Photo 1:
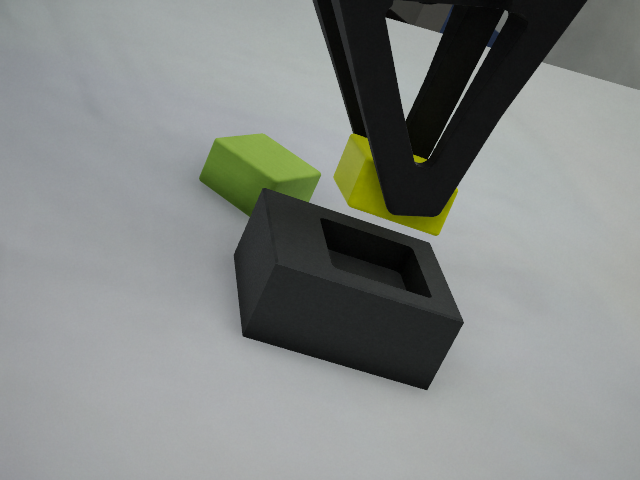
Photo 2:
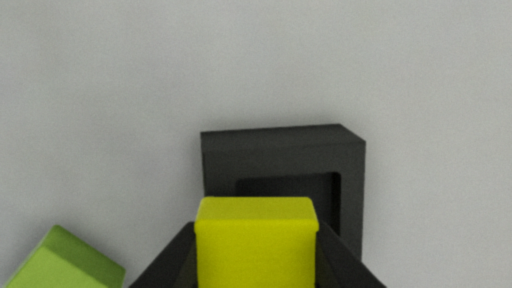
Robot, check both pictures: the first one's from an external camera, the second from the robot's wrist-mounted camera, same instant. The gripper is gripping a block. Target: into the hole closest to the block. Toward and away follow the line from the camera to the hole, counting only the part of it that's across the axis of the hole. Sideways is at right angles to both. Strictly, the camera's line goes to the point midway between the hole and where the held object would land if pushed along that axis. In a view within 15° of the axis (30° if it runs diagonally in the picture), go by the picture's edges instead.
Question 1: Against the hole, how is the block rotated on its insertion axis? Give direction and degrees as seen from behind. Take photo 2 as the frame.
Clockwise 2°
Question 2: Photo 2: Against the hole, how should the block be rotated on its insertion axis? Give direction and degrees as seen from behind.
Anticlockwise 2°
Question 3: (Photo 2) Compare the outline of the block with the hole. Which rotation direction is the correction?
Counterclockwise
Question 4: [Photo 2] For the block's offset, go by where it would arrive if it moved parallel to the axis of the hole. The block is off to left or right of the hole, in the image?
Left
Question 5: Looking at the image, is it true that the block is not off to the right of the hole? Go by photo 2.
Yes
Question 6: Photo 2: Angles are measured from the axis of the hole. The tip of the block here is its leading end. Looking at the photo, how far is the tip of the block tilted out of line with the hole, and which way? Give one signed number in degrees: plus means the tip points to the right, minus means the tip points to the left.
8°
